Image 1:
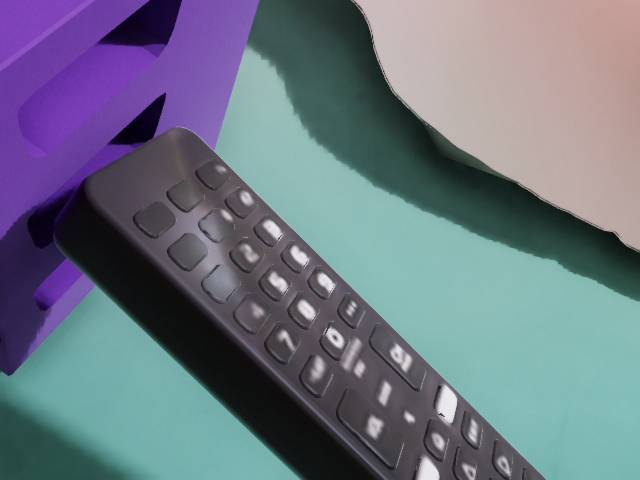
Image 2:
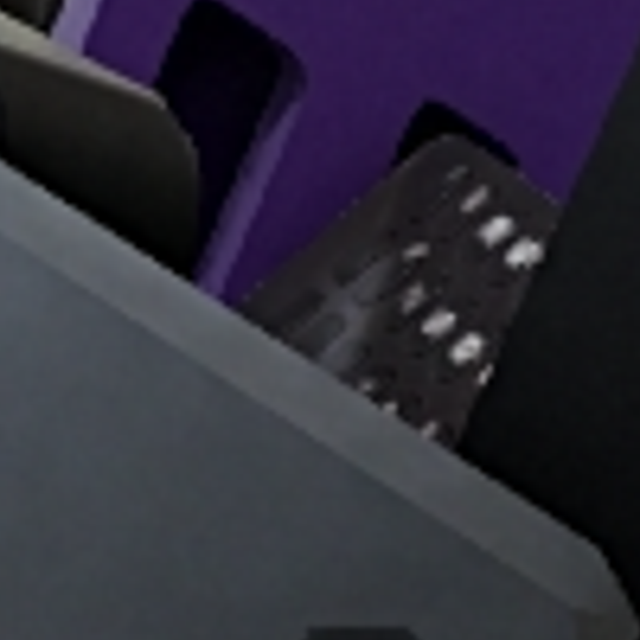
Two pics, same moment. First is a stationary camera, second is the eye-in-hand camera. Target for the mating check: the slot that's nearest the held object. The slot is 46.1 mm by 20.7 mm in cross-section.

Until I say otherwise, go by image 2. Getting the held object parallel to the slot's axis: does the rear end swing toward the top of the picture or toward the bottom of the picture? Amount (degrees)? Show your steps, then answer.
Leading end at (361, 264)
30 mm back along its center line: (441, 339)
If it were straight, that would be at (412, 310)
The difference has a component of 32.3 px toward the bottom of the picture
At about 7.31 px/mm, that's 32.3 / 7.31 = 4.4 mm
Its rear end leans asin(4.4 / 30) = 8° that way, so its leading end points toward the top of the picture
=> 8° up
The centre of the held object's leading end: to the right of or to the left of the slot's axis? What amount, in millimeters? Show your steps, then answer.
Leading end at (361, 264), slot at (419, 262)
Gap along the axis ≈ 5.6 mm
Pushed straight in, it lands at (352, 257)
Its miss has a component of 67.0 px left
Scale that way ≈ 6.46 px/mm
Offset = 67.0 / 6.46 = 10.4 mm
=> 10.4 mm left
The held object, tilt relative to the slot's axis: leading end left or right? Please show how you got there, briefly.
Leading end at (361, 264)
30 mm back along its center line: (441, 339)
If it were straight, that would be at (412, 310)
The difference has a component of 30.3 px right
At about 7.27 px/mm, that's 30.3 / 7.27 = 4.2 mm
Its rear end leans asin(4.2 / 30) = 8° that way, so its leading end points left
=> left
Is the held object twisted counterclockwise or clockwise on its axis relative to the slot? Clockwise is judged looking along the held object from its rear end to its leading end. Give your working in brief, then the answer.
Across its leading end, its midline runs from (254, 354) to (466, 175)
Matched to the slot, that would run from (302, 386) to (421, 138)
So it's rolled about 28° clockwise
=> clockwise
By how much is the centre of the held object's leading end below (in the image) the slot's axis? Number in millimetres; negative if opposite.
-1.4
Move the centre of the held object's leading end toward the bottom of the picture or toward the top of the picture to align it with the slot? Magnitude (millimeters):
1.4 mm down
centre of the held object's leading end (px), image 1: (113, 172)
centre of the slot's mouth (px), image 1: (100, 173)
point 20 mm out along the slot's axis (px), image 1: (170, 223)
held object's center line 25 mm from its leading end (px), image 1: (197, 254)
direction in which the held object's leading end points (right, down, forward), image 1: [-0.71, -0.70, -0.08]
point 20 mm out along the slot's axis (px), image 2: (455, 291)
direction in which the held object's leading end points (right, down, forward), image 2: [-0.40, -0.42, 0.82]
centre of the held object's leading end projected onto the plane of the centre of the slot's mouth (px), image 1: (92, 158)
